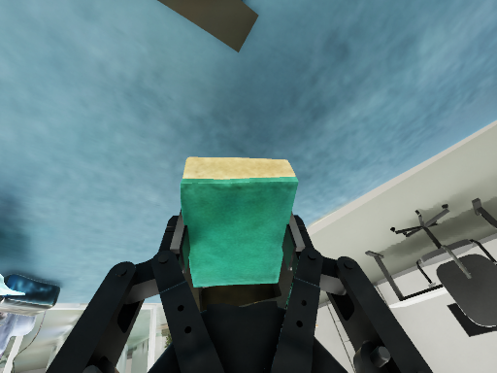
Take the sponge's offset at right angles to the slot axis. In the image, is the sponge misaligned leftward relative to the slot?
Yes

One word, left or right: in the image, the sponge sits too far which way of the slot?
left

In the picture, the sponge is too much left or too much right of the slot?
Too much left

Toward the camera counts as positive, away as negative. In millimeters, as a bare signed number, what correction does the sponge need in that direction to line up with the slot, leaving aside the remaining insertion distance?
8.6

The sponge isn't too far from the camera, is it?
Yes, it is.

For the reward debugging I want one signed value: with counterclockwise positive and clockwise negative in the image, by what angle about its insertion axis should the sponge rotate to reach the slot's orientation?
9°

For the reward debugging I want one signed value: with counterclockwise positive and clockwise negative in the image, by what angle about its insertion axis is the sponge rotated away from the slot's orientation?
-9°

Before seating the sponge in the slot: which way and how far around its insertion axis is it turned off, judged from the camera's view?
clockwise 9°

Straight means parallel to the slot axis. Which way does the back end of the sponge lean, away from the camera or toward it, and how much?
Away from the camera, 15 degrees.

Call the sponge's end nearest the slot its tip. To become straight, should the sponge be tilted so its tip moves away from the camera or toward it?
It should be tilted so its tip moves away from the camera.
